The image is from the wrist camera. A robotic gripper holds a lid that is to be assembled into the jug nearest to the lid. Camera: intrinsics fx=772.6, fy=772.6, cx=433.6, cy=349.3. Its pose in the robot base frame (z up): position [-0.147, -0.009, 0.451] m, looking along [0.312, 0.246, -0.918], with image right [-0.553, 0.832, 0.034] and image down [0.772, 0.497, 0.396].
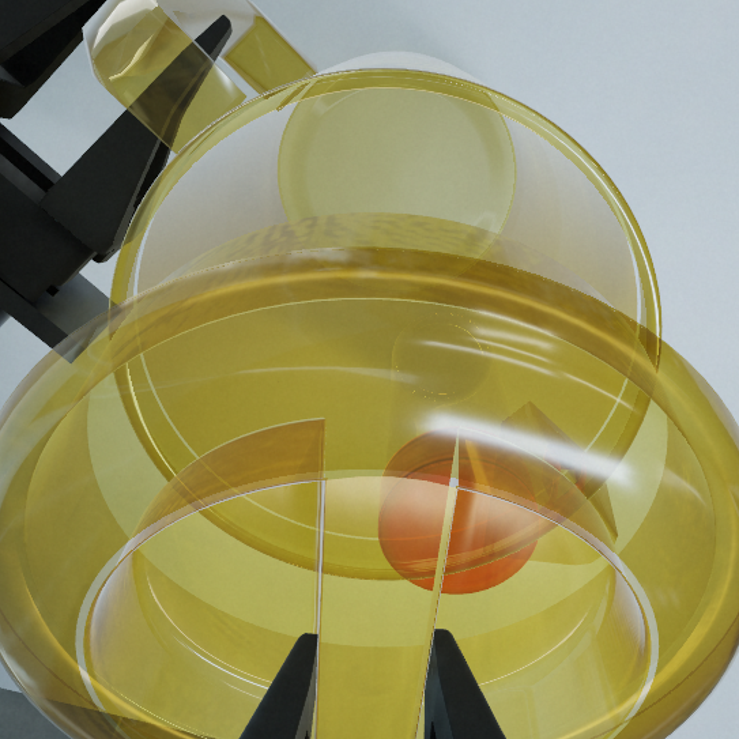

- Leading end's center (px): (381, 474)
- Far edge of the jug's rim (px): (378, 574)
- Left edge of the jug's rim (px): (118, 349)
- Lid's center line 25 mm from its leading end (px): (377, 558)
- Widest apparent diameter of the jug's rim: 534 px
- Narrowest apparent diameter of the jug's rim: 486 px
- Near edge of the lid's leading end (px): (394, 212)
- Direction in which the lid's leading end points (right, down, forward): [-0.02, -0.56, 0.83]
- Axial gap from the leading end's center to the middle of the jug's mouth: 3.70 cm
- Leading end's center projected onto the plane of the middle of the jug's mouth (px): (385, 402)
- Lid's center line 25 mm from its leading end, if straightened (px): (378, 541)

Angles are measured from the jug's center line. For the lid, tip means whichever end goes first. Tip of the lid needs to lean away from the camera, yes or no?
Yes

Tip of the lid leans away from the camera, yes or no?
No

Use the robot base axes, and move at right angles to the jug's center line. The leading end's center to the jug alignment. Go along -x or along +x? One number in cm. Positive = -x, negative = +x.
1.08

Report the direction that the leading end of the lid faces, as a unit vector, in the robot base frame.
[-0.17, -0.10, -0.98]

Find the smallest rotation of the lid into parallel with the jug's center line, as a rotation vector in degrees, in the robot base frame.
[6, -10, 0]

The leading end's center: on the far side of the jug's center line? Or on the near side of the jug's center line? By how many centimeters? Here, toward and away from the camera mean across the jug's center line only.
1.21 cm to the far side

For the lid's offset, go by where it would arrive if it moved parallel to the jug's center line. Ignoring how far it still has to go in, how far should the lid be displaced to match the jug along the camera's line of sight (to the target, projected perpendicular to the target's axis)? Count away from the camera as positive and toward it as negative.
-12.1 mm
